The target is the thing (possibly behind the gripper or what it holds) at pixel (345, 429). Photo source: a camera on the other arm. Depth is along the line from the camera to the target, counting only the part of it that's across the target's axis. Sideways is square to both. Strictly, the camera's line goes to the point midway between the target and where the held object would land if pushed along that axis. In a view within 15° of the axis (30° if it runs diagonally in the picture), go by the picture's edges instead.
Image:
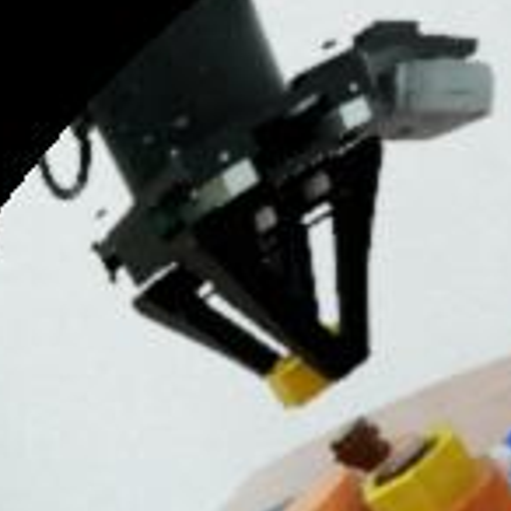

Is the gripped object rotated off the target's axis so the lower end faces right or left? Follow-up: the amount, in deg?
Left, 1°
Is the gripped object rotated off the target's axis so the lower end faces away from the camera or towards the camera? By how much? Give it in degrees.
Away, 4°
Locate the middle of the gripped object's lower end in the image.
(324, 382)
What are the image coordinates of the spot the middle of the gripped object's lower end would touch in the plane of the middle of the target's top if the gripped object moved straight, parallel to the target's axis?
(351, 423)
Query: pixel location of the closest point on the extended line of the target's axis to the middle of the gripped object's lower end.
(318, 387)
